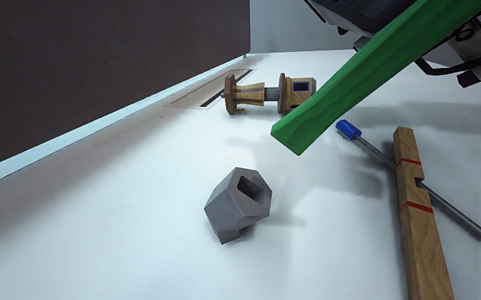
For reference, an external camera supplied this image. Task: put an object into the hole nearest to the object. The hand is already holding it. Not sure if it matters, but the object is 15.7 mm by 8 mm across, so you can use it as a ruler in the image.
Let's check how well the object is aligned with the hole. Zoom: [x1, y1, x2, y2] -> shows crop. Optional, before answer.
[191, 0, 481, 290]
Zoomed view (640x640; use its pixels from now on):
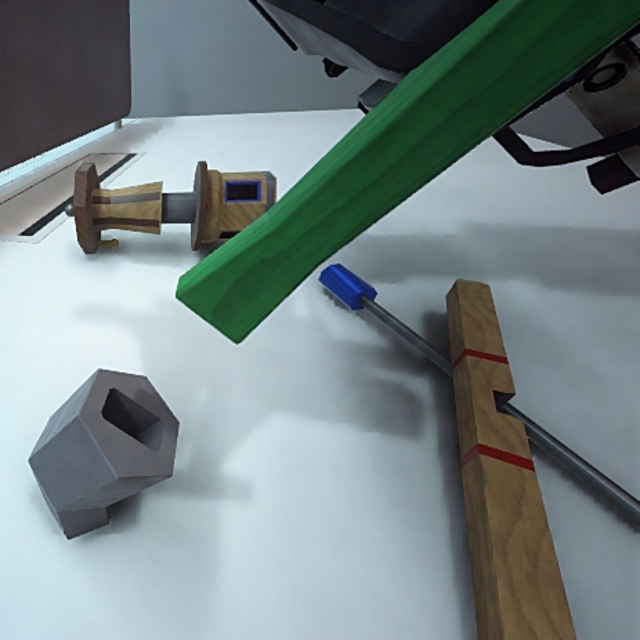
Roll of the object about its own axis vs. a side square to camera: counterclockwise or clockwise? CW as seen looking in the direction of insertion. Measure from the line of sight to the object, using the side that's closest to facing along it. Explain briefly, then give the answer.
Across its leading end, its midline runs from x=174, y=287 to x=236, y=336
Square to the camera, that would run from x=178, y=282 to x=235, y=343
So it's rolled about 21° counterclockwise
Answer: counterclockwise
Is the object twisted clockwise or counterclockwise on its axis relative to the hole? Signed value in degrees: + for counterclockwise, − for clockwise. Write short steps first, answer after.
Across its leading end, its midline runs from x=174, y=287 to x=236, y=336
Matched to the hole, that would run from x=174, y=288 to x=236, y=335
So it's rolled about 1° clockwise
Answer: -1
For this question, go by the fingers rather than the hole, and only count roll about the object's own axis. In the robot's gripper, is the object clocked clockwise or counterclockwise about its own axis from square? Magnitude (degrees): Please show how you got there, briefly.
Across its leading end, its midline runs from x=174, y=287 to x=236, y=336
Square in the fingers, that would run from x=174, y=288 to x=236, y=335
So it's rolled about 1° clockwise
Answer: clockwise, 1 degree
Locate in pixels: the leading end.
x=206, y=312
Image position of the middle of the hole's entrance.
x=134, y=419
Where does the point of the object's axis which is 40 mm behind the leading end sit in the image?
x=457, y=95
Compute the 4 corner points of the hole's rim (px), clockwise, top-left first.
x=111, y=385, x=165, y=421, x=159, y=454, x=99, y=416
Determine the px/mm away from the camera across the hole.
2.9
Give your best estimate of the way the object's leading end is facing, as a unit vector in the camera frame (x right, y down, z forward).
[-0.53, 0.58, 0.62]
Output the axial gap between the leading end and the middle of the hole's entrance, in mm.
33.0 mm
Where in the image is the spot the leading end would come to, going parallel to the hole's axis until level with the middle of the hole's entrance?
x=114, y=391
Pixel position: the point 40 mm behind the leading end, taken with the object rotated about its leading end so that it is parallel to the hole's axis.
x=458, y=94
